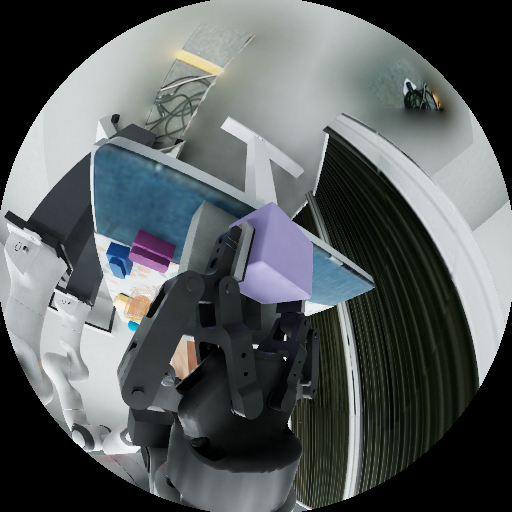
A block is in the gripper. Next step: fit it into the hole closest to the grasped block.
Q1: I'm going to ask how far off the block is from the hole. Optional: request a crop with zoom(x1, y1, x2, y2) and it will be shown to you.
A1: zoom(120, 180, 320, 380)
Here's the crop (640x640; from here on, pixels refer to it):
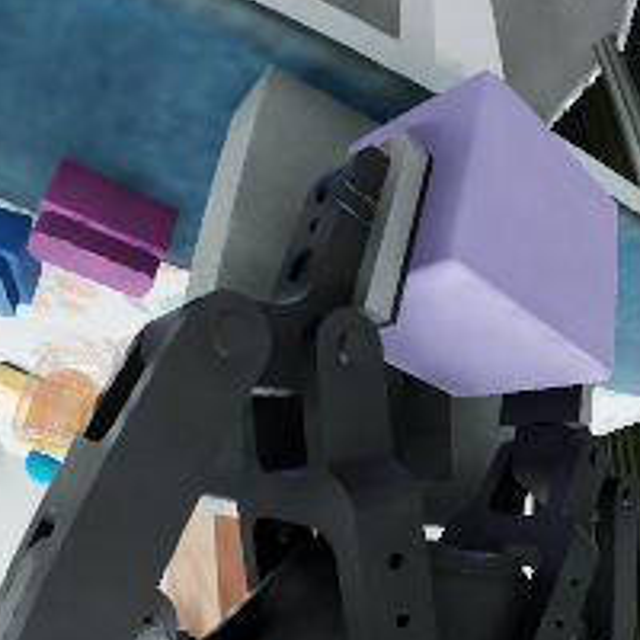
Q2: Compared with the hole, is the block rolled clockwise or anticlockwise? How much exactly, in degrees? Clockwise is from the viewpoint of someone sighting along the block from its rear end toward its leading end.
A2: Clockwise, 6.3°
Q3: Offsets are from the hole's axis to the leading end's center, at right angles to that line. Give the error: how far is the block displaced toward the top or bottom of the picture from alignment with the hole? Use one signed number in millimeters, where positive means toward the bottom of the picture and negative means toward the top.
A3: -19.1 mm
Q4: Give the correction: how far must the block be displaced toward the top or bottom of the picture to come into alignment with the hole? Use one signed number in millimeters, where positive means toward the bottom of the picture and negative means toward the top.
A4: +19.1 mm
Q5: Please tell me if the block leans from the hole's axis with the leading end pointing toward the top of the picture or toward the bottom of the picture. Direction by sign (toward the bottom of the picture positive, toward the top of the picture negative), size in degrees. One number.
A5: -11.5
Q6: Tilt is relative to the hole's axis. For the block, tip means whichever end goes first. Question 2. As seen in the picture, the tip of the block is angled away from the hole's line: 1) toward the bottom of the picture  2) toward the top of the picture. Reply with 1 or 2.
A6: 2
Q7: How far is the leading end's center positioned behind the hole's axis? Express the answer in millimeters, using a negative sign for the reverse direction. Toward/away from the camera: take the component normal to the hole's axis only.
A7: +8.6
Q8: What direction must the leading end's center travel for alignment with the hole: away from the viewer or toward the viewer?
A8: Toward
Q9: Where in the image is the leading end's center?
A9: (403, 276)
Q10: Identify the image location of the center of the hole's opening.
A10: (369, 380)
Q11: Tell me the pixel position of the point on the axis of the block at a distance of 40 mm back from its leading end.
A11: (535, 236)
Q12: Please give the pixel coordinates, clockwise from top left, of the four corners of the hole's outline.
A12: (284, 265), (447, 327), (452, 484), (263, 451)
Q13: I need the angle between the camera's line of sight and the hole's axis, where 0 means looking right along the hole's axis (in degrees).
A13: 39.3°
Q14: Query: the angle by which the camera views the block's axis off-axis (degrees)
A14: 45.3°
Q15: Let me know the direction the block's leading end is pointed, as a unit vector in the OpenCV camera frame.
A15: [-0.72, 0.25, 0.65]
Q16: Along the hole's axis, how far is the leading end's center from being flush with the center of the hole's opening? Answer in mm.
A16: 21.2 mm
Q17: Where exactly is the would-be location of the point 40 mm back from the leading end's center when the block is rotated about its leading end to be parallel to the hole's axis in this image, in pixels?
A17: (522, 199)
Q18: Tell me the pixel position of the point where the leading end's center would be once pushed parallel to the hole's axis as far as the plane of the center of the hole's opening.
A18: (356, 307)
